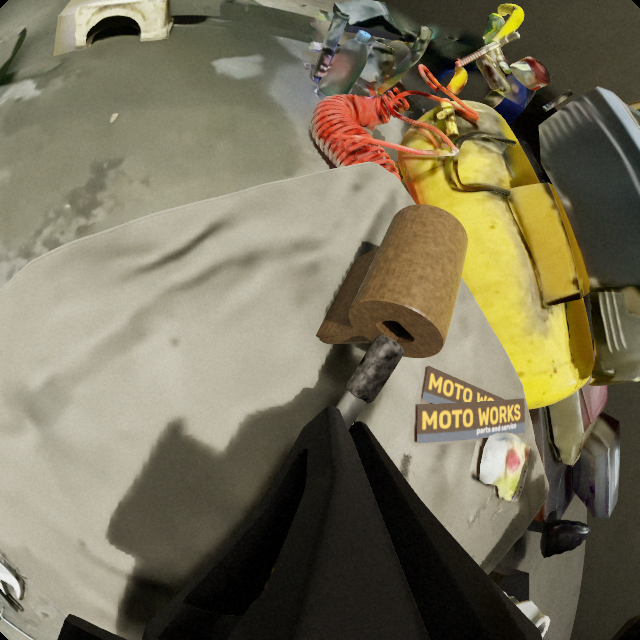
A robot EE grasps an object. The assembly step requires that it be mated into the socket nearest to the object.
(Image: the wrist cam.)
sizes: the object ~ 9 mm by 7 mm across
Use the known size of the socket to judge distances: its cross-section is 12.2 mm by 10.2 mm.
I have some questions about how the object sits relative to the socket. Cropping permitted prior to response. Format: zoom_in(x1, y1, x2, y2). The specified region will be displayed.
zoom_in(310, 300, 490, 480)
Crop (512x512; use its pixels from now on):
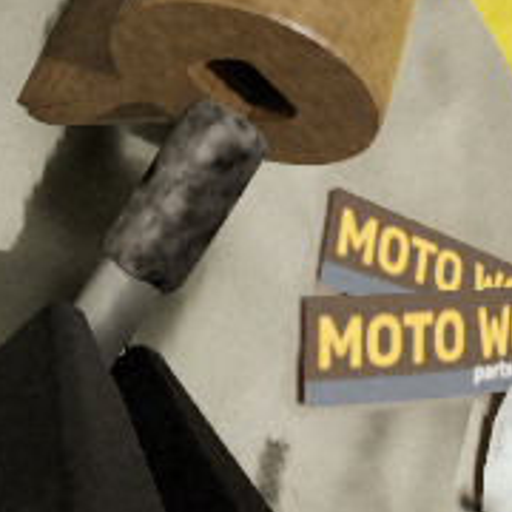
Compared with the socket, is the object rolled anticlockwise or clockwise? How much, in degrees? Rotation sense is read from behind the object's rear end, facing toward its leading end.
clockwise, 2 deg
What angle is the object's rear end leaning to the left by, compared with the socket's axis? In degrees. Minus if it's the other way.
11
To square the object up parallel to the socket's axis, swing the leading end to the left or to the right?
left
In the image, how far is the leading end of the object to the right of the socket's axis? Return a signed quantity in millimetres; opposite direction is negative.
0
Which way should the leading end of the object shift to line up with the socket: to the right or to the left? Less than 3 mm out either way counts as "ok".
ok
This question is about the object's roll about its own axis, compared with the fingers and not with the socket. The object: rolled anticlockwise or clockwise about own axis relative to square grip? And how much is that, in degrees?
clockwise, 14 deg
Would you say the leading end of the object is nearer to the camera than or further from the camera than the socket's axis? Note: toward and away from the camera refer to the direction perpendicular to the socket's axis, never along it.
nearer
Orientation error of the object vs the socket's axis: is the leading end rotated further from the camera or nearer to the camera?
nearer
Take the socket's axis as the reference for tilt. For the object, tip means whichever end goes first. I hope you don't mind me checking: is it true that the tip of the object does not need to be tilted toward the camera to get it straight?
Yes
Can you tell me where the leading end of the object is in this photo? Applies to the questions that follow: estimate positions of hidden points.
(236,116)
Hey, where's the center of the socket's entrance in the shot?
(241,92)
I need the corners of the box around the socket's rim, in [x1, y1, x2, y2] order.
[186, 58, 296, 122]
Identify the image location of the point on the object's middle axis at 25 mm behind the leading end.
(106,315)
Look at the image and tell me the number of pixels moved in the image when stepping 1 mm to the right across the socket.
8.7
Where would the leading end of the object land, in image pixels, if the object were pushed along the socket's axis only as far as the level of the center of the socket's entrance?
(253,71)
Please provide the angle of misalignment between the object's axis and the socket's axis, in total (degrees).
22 deg
